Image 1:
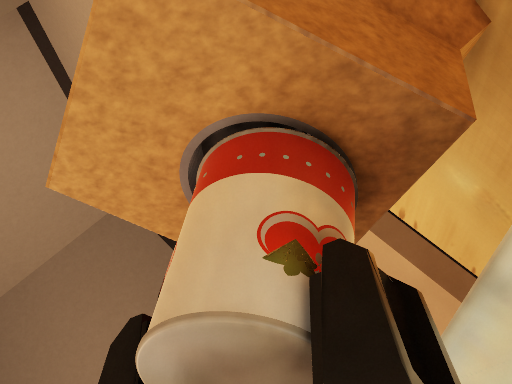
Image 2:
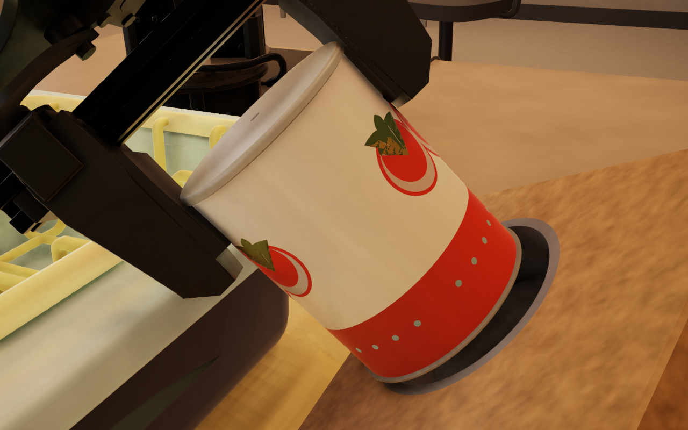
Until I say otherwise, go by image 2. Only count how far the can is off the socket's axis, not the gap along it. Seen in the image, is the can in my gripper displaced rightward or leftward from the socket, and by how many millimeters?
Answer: Leftward, 3.7 mm
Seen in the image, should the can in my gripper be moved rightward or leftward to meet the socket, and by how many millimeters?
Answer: Rightward, 3.7 mm
